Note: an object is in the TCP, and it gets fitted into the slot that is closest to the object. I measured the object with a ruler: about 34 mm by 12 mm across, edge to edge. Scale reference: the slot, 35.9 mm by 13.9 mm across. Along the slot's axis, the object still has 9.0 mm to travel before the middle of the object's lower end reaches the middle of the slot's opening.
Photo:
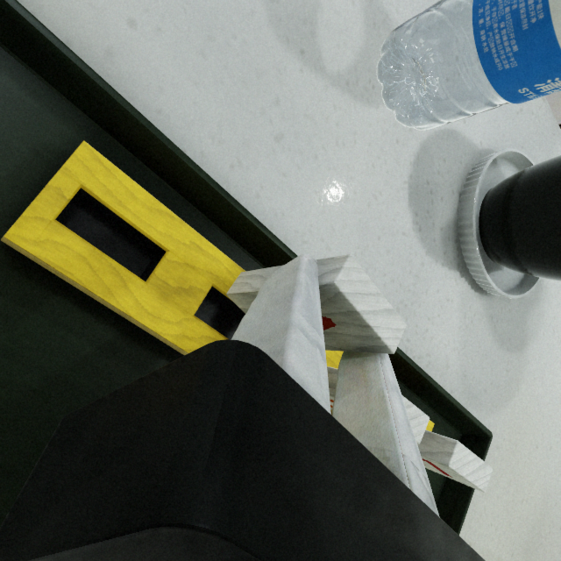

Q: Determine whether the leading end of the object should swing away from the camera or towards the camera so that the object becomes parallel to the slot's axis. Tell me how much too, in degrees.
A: 4° away
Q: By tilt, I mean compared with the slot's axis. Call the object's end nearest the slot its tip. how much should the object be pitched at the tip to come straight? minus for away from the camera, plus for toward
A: -4°
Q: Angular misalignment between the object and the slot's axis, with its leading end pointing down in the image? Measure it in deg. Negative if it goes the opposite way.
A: +6
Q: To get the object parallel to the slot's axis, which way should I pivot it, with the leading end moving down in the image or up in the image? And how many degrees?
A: 6° up
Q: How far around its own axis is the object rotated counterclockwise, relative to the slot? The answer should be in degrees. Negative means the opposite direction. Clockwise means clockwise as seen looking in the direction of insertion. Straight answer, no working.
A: -7
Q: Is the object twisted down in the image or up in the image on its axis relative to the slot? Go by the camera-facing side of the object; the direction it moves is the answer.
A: up
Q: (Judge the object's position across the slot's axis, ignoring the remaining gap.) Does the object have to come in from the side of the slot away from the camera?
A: Yes
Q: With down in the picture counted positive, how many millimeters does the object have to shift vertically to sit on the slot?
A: 6.7 mm
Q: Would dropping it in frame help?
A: Yes
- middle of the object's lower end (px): x=261, y=310
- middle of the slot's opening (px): x=237, y=324
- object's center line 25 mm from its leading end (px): x=304, y=308
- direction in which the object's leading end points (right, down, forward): [-0.64, 0.08, 0.77]
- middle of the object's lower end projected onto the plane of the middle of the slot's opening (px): x=249, y=309
